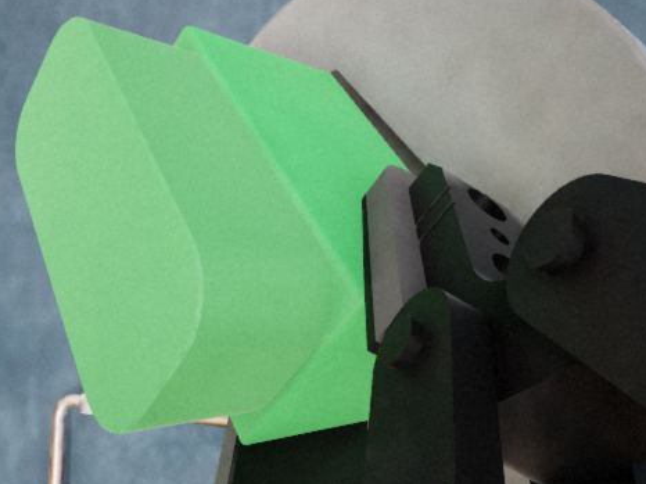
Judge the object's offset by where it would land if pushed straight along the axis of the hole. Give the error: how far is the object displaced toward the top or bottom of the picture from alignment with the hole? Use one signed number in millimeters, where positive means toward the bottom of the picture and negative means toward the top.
-2 mm
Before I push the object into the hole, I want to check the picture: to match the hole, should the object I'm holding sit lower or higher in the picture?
lower
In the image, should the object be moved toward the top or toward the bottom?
Bottom
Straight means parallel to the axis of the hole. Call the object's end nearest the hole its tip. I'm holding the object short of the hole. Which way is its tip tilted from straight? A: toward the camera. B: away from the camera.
A
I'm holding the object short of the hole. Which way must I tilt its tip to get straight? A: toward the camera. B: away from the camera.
B
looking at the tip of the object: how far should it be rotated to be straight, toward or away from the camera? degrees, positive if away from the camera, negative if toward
+6°
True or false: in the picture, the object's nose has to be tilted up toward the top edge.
True
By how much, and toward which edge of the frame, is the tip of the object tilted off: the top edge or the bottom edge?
7° toward the bottom edge
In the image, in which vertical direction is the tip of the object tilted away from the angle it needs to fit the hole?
Down
